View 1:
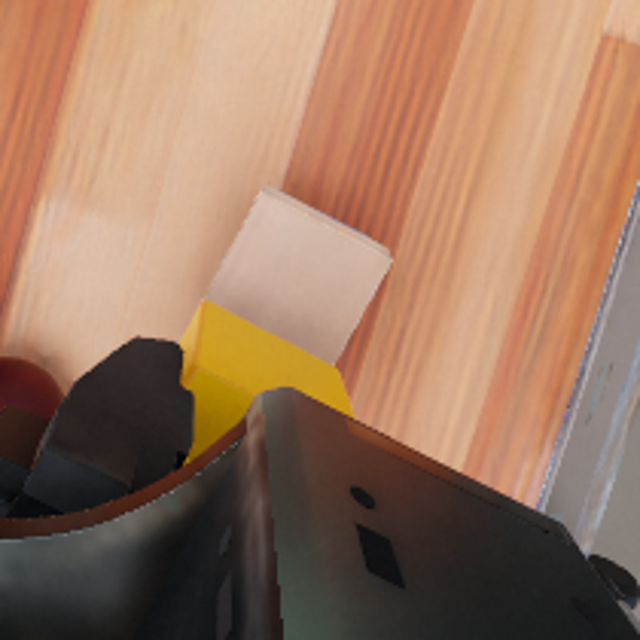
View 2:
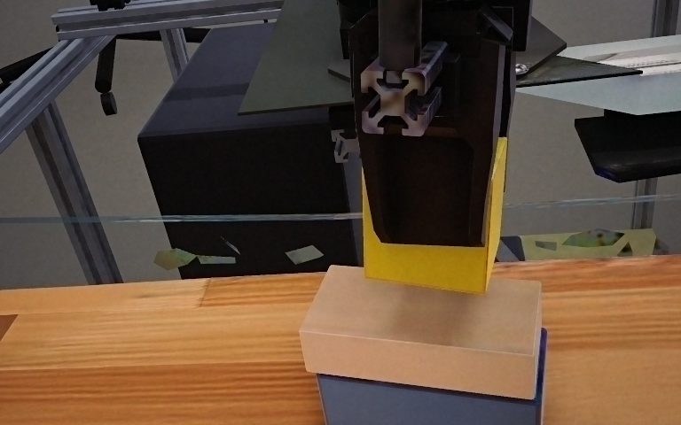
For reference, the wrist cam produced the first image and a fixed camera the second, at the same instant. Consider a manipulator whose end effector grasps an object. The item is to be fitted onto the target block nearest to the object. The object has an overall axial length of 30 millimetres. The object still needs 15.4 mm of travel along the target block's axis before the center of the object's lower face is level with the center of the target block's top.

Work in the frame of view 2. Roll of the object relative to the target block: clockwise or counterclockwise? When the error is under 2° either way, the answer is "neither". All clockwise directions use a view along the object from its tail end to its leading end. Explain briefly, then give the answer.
Across its leading end, its midline runs from (378, 253) to (492, 268)
Matched to the target block, that would run from (378, 253) to (493, 267)
So it's rolled about 1° clockwise
Answer: neither

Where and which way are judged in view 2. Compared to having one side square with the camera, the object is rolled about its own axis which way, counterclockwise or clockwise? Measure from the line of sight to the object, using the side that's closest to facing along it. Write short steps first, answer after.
Across its leading end, its midline runs from (378, 253) to (492, 268)
Square to the camera, that would run from (376, 258) to (493, 262)
So it's rolled about 10° clockwise
Answer: clockwise

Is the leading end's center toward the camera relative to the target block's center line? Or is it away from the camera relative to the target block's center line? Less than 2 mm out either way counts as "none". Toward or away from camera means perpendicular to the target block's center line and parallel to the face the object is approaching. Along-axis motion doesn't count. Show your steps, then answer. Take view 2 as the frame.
View 2: leading end at (434, 260), target block at (421, 304)
View 1: leading end at (233, 401), target block at (254, 357)
Let g be the gap along the axis, d the offset away from view 2's camera, and s the offset to the right in view 2
s ≈ 4.3 mm
In view 2 it looks 10.7 mm out along the axis: 0.76 g + 0.65 d - 0.01 s = 10.7
In view 1 it looks -1.1 mm across the axis (right is positive): 1.0 d + 0.06 s = -1.1
Solving: g = 15.3 mm, d = -1.4 mm
Answer: none

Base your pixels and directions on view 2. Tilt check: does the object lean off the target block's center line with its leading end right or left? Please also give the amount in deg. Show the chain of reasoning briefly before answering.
Leading end at (434, 260)
10 mm back along its center line: (435, 225)
If it were straight, that would be at (431, 228)
The difference has a component of 4.0 px right
At about 4.12 px/mm, that's 4.0 / 4.12 = 1.0 mm
Its tail end leans asin(1.0 / 10) = 6° that way, so its leading end points left
Answer: left, 6°

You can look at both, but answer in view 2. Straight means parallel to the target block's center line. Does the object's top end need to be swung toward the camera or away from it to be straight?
The top end needs to be swung toward the camera.

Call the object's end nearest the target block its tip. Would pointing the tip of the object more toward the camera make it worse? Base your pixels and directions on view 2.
Yes
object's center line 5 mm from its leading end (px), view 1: (233, 413)
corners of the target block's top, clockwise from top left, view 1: (260, 188), (394, 259), (247, 525), (122, 449)
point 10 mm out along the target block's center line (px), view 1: (249, 371)
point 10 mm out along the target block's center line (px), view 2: (418, 275)
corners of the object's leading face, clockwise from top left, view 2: (391, 230), (499, 242), (485, 296), (363, 279)
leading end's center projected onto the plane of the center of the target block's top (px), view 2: (437, 307)
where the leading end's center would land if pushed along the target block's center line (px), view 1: (242, 376)

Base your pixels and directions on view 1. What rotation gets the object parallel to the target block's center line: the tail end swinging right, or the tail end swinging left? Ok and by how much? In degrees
left, 8°
